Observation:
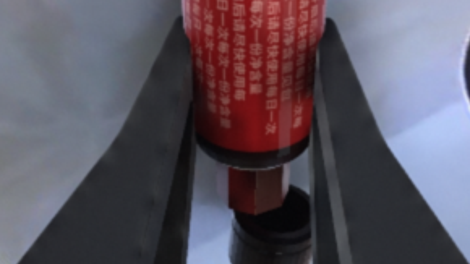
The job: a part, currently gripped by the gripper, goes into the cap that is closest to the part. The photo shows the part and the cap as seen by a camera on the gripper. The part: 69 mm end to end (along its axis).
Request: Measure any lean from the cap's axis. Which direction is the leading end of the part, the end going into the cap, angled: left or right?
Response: right
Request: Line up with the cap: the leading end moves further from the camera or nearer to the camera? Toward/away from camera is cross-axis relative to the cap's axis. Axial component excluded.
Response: further
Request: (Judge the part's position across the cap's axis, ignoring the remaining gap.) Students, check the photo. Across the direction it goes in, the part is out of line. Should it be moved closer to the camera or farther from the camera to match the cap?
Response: Farther
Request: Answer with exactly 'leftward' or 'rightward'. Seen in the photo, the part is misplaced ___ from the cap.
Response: leftward
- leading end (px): (252, 190)
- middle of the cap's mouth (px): (278, 208)
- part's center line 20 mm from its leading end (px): (253, 113)
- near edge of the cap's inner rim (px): (274, 232)
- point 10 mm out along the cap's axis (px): (285, 175)
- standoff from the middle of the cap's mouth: 6.3 mm
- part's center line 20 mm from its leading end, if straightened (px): (265, 115)
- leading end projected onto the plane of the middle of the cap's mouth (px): (249, 211)
